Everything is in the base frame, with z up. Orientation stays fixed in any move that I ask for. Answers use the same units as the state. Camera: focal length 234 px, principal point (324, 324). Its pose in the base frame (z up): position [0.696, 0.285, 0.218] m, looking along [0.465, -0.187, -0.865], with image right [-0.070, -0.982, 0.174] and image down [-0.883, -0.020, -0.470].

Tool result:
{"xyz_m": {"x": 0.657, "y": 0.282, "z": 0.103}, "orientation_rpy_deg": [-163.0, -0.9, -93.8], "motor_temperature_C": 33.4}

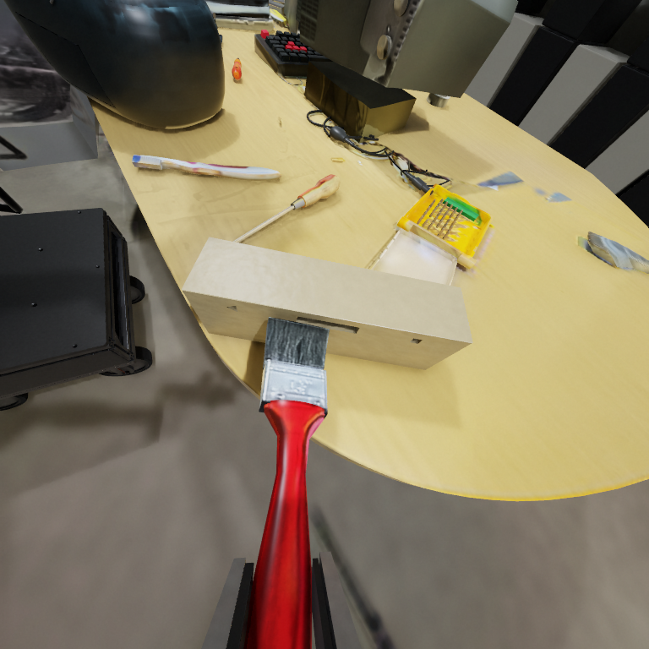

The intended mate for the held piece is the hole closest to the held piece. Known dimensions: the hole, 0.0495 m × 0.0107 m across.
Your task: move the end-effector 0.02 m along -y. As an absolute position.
{"x": 0.657, "y": 0.262, "z": 0.103}
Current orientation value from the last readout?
[-163.0, -0.9, -93.8]
